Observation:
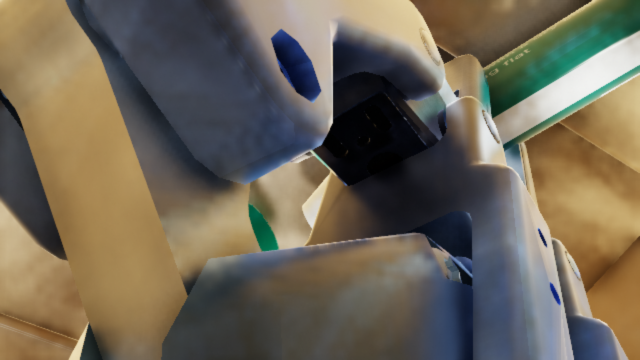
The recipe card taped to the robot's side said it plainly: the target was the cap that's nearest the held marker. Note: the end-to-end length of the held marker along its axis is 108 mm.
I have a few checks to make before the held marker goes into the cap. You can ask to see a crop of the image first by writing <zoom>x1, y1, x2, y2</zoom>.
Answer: <zoom>220, 170, 360, 310</zoom>
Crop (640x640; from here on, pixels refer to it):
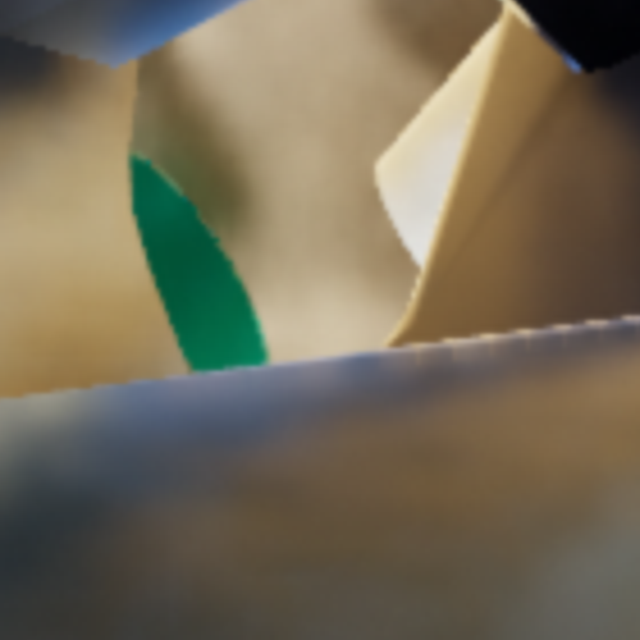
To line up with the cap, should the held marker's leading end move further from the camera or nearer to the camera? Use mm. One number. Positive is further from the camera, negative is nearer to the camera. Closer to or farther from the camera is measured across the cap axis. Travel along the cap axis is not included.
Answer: -1.8
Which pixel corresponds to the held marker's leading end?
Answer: (420, 228)
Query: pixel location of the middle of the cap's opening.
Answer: (181, 272)
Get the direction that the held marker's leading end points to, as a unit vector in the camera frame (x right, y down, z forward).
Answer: [-0.83, 0.51, 0.22]
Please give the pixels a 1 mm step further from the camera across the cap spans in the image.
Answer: 6.6
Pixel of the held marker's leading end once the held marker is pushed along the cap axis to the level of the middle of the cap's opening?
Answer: (238, 342)
